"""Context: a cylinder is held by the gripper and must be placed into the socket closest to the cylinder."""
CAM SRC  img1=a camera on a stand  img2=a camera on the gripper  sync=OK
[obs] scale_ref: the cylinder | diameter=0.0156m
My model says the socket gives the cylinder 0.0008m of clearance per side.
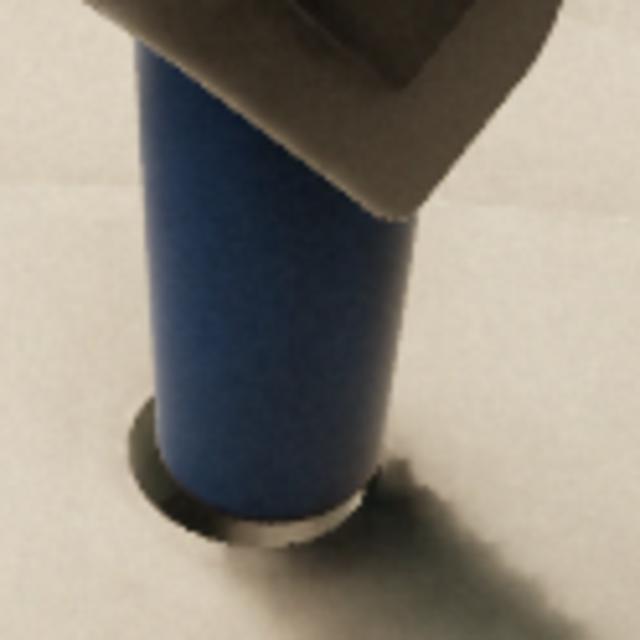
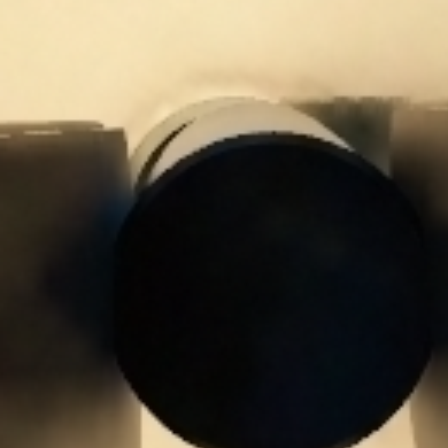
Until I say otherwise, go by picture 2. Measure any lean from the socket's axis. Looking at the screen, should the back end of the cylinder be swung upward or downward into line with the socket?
upward

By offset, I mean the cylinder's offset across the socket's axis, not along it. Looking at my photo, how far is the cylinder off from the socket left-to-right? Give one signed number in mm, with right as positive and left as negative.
+1.5 mm

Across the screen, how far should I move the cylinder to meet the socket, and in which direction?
1.5 mm to the left

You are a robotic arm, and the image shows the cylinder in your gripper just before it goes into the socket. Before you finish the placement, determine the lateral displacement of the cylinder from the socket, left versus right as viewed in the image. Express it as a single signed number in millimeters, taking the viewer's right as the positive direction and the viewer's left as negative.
+1.5 mm
